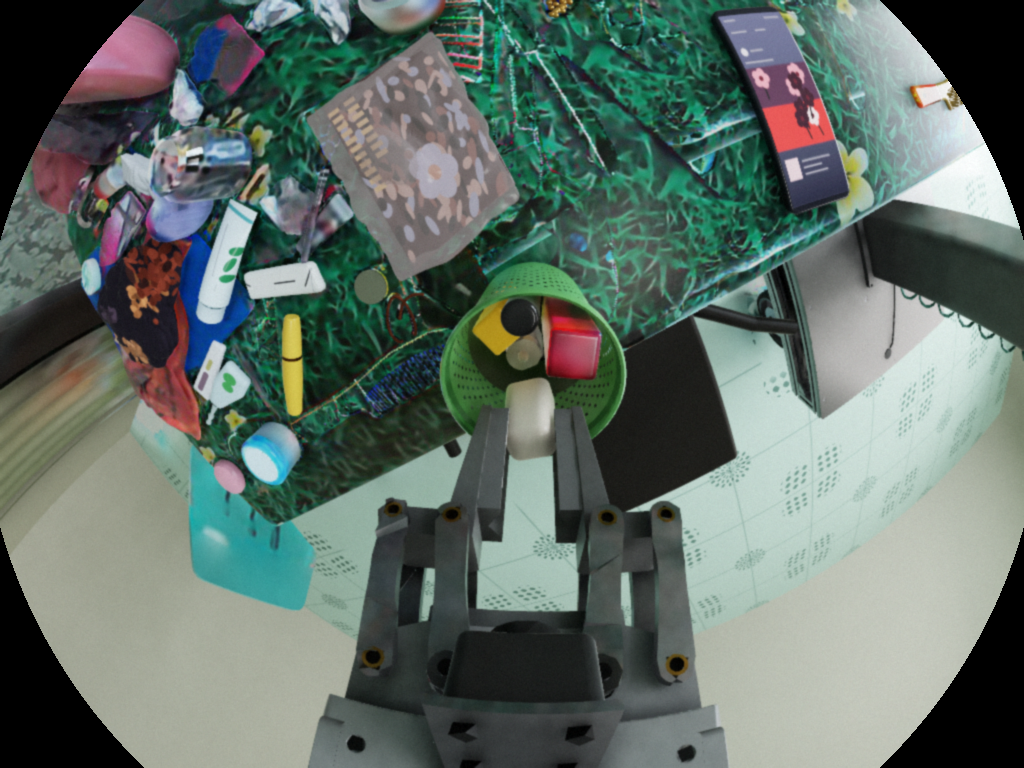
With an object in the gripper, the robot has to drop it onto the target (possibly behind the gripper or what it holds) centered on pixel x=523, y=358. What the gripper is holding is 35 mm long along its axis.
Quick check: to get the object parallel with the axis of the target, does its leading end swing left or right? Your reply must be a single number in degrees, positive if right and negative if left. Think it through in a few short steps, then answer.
Leading end at [530, 395]
30 mm back along its center line: [530, 440]
If it were straight, that would be at [530, 429]
The difference has a component of 0.7 px right
At about 2.31 px/mm, that's 0.7 / 2.31 = 0.3 mm
Its rear end leans asin(0.3 / 30) = 1° that way, so its leading end points left
Answer: 1
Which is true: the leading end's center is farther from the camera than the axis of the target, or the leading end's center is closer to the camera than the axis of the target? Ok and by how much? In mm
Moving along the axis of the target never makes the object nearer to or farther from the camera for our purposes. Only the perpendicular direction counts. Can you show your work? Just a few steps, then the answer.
Leading end at [530, 395], target at [523, 358]
Gap along the axis ≈ 37.0 mm
Pushed straight on, it lands at [531, 365]
Its miss has a component of 5.9 px farther from the camera
Scale that way ≈ 1.56 px/mm
Offset = 5.9 / 1.56 = 3.8 mm
Answer: 3.8 mm farther
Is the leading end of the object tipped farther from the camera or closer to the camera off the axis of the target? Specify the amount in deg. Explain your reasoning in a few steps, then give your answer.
If it were straight, the object would be seen about 29° from end-on
It's seen about 42° from end-on
Its rear end leans 42 - 29 = 13° farther from the camera, so its leading end points closer to the camera
Answer: 13 deg closer
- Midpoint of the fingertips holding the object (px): [531, 429]
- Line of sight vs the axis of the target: 23 deg
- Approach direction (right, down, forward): [0.05, -0.46, 0.89]
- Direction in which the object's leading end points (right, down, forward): [0.04, -0.64, 0.77]
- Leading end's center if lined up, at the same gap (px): [521, 388]
